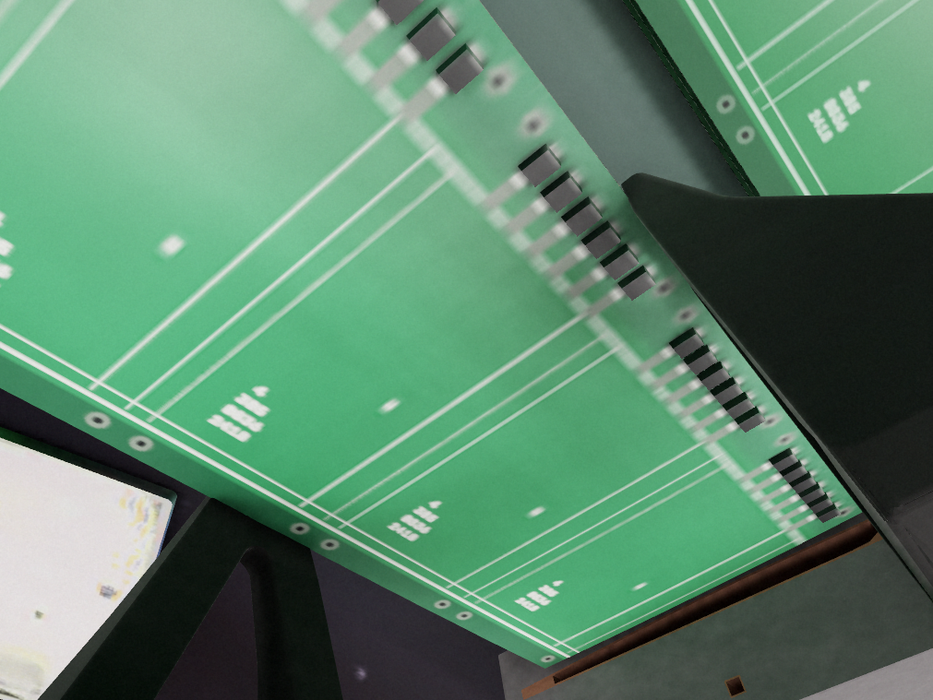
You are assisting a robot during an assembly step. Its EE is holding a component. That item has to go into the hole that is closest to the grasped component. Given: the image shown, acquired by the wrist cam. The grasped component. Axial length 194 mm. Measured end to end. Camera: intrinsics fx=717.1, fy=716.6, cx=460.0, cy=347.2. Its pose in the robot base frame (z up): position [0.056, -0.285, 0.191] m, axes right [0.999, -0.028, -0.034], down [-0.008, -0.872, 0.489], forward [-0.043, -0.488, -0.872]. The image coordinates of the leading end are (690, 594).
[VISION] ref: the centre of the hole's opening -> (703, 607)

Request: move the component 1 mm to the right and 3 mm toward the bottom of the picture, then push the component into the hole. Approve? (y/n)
Yes. It's already straight, so go ahead.

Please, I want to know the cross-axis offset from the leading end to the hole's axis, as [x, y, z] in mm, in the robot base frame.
[1.2, 0.0, 2.7]

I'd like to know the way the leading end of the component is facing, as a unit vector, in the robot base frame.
[0.60, -0.76, -0.24]

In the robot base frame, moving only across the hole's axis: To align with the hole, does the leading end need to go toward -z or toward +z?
+z

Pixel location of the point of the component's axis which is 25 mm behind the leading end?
(635, 551)

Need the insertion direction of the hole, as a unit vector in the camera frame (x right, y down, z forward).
[0.62, 0.54, 0.57]

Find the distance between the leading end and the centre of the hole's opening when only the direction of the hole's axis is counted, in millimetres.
2

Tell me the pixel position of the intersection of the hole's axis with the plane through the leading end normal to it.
(699, 604)

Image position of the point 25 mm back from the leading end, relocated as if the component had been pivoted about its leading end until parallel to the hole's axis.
(636, 552)

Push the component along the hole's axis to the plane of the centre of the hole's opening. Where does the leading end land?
(694, 597)
